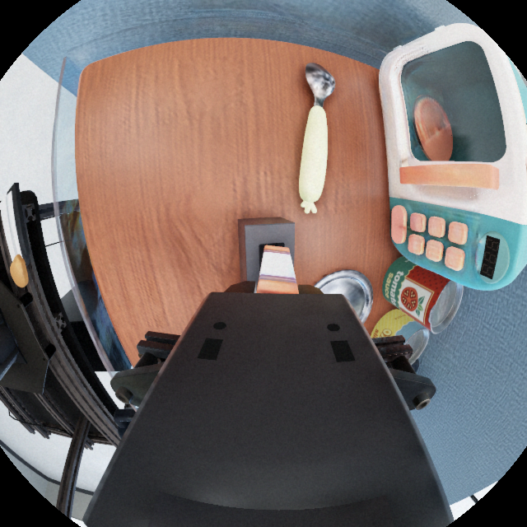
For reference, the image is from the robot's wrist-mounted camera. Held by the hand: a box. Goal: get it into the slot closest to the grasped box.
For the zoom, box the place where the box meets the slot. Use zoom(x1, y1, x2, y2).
zoom(230, 210, 340, 320)
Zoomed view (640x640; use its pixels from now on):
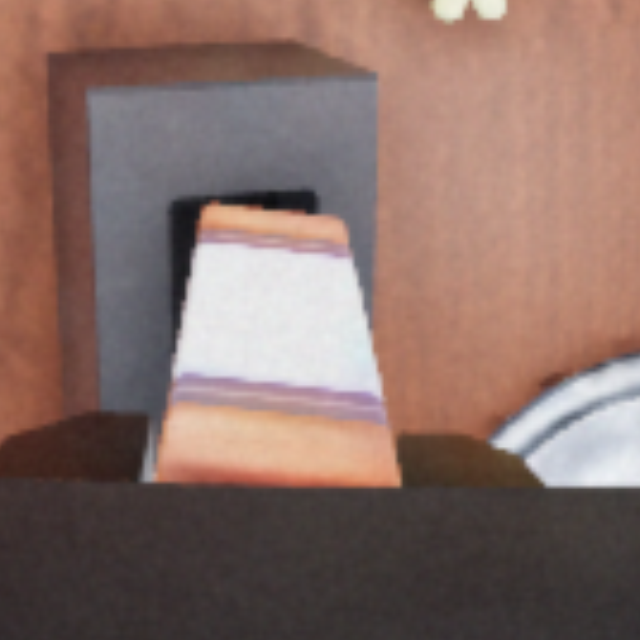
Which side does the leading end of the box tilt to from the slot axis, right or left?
Right
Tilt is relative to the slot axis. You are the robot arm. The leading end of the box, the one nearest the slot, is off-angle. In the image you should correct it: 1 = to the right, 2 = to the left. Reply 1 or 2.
2
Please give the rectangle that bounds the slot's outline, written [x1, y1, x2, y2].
[168, 188, 317, 564]
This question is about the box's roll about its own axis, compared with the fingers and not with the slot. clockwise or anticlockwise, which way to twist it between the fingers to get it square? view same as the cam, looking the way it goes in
anticlockwise
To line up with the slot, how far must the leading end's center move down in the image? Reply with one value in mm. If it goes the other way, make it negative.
0
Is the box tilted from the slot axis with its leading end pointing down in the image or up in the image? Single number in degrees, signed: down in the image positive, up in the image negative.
0
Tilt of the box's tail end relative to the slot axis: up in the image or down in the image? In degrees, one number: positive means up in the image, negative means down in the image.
0
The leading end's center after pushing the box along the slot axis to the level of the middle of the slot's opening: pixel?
(242, 382)
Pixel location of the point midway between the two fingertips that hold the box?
(253, 553)
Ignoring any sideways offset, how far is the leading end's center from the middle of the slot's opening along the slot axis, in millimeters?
4 mm
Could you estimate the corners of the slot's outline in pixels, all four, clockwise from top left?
(168, 199), (317, 188), (311, 544), (177, 564)
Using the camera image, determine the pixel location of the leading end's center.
(251, 394)
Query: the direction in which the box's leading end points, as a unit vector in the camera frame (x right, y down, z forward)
[0.05, -0.33, 0.94]
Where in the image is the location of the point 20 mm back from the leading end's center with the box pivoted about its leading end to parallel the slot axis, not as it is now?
(302, 462)
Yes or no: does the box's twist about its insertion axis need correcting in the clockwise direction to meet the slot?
No
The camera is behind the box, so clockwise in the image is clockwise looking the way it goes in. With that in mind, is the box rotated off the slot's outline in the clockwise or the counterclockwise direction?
It's rotated off in the clockwise direction.
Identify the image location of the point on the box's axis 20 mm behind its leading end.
(249, 465)
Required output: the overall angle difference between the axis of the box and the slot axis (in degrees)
17 degrees
